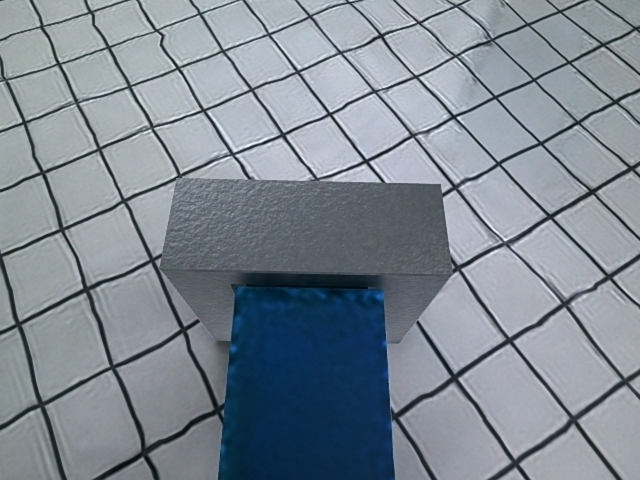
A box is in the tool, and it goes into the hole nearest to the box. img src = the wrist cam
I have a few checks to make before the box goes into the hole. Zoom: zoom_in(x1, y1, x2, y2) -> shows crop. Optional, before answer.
zoom_in(150, 190, 440, 480)
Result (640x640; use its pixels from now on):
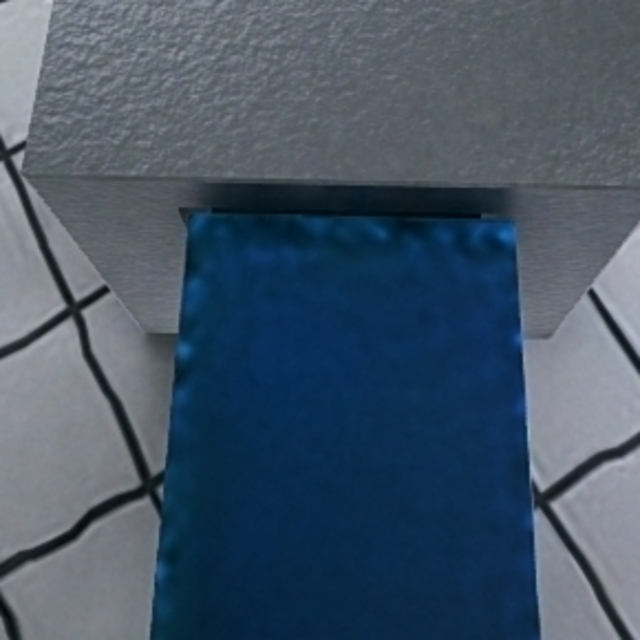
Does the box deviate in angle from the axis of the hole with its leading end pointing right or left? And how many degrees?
1° left
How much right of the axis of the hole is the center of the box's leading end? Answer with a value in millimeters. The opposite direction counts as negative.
1.8
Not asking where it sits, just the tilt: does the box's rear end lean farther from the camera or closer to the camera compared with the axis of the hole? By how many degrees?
1° farther
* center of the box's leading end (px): (354, 245)
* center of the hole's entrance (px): (344, 245)
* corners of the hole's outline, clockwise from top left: (177, 207), (510, 213), (483, 277), (205, 272)
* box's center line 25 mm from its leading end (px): (352, 389)
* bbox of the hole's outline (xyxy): [177, 207, 510, 277]
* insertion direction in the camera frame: [0.01, -0.89, 0.45]
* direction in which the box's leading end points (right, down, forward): [0.00, -0.90, 0.44]
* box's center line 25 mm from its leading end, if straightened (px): (351, 388)
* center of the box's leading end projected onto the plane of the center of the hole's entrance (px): (354, 238)
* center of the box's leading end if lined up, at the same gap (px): (344, 252)
